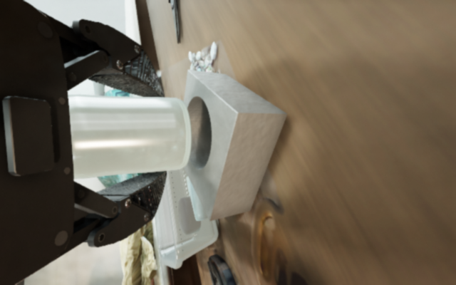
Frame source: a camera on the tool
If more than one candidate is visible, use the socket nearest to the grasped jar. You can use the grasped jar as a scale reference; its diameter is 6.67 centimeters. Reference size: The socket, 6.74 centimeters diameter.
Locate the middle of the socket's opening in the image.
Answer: (196, 133)
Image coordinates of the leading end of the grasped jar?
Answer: (183, 133)
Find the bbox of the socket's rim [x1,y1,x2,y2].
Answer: [184, 96, 211, 169]
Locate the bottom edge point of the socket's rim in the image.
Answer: (197, 169)
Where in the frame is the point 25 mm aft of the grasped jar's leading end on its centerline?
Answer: (156, 134)
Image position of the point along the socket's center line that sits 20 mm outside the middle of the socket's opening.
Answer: (174, 133)
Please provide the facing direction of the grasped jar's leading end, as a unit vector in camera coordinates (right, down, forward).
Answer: [0.90, -0.05, 0.43]
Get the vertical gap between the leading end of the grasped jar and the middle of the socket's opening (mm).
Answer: 9
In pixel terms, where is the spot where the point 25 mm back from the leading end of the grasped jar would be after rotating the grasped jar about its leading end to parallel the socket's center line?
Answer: (156, 134)
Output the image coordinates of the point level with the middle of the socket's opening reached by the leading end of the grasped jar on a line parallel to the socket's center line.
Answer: (192, 133)
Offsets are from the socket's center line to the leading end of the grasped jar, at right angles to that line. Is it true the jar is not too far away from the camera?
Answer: No
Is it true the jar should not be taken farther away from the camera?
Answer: Yes
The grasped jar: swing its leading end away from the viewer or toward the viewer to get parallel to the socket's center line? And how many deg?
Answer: 4° away
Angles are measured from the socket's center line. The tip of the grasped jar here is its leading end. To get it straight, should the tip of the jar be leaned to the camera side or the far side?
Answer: Lean it 4° to the far side.
